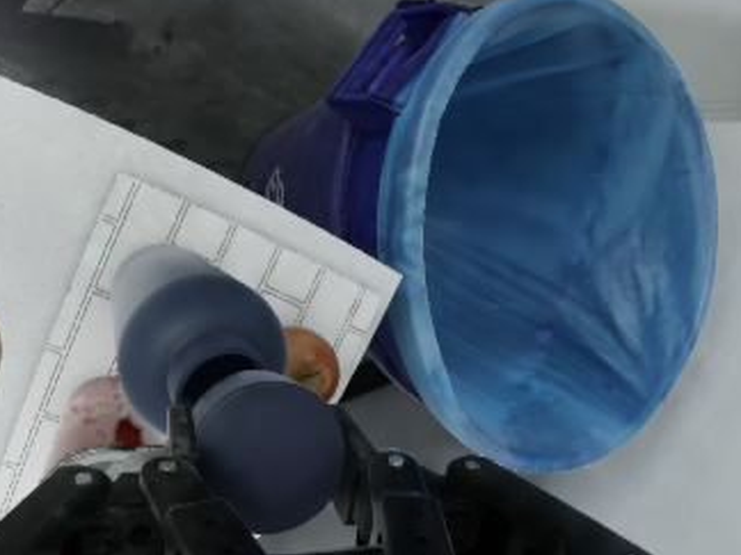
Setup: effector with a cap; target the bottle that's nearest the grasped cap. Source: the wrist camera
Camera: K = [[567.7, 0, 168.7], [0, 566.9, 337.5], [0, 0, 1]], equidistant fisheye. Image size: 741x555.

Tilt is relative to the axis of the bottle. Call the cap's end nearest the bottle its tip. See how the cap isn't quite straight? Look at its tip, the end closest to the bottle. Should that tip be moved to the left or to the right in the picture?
Left
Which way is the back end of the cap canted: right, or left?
It's canted left.
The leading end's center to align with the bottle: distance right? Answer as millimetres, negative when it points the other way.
-3.8
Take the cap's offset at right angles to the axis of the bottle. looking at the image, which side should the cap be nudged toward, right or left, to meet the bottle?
left
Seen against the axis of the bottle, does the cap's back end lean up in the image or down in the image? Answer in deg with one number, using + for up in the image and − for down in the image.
11
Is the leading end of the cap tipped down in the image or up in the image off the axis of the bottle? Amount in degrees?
Down, 11°
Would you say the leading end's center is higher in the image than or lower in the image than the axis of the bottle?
Lower
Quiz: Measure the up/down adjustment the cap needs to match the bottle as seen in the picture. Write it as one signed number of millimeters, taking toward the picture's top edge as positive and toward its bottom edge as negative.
+5.1 mm
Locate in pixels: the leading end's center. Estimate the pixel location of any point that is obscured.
(254, 437)
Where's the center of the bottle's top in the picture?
(228, 399)
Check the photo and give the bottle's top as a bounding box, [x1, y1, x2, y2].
[175, 348, 279, 448]
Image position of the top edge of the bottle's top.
(229, 347)
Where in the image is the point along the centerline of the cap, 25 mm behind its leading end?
(268, 458)
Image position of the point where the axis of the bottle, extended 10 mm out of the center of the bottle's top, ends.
(234, 410)
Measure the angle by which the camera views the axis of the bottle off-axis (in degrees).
24°
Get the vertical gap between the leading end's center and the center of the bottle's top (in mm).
21.2 mm
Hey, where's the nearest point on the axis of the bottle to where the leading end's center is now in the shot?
(243, 423)
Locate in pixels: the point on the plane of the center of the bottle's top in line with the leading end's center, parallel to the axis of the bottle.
(238, 412)
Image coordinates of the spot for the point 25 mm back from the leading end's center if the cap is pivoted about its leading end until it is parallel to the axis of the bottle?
(277, 474)
